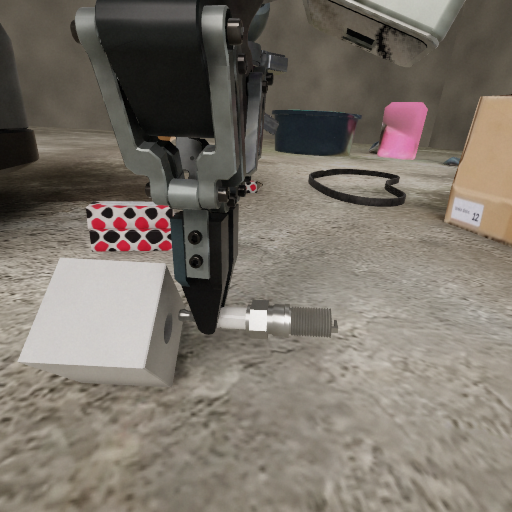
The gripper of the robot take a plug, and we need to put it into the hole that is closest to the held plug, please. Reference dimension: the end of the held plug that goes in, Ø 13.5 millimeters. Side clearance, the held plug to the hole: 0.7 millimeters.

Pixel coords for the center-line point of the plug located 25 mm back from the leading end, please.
(229, 317)

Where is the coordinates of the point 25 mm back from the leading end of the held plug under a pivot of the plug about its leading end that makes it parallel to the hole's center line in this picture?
(230, 317)

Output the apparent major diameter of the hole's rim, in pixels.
32

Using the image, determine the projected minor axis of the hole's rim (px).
8

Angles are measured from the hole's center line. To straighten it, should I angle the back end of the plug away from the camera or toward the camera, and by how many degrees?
Away from the camera, 9 degrees

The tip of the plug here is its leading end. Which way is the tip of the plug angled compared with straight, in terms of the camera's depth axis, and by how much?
Away from the camera, 9°

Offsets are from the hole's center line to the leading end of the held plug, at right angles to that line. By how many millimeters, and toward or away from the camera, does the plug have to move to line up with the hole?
3 mm toward the camera.

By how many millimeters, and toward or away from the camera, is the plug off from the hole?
3 mm away from the camera.

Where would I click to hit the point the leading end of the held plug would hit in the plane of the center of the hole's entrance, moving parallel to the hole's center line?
(171, 314)

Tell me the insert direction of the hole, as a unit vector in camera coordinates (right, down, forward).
[-1.00, -0.06, -0.01]

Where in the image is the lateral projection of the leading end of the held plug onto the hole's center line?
(177, 328)

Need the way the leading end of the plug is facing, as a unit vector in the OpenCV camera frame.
[-0.99, -0.02, 0.14]

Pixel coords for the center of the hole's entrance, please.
(168, 327)

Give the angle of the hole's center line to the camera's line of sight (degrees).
76

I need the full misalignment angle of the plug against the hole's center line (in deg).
9
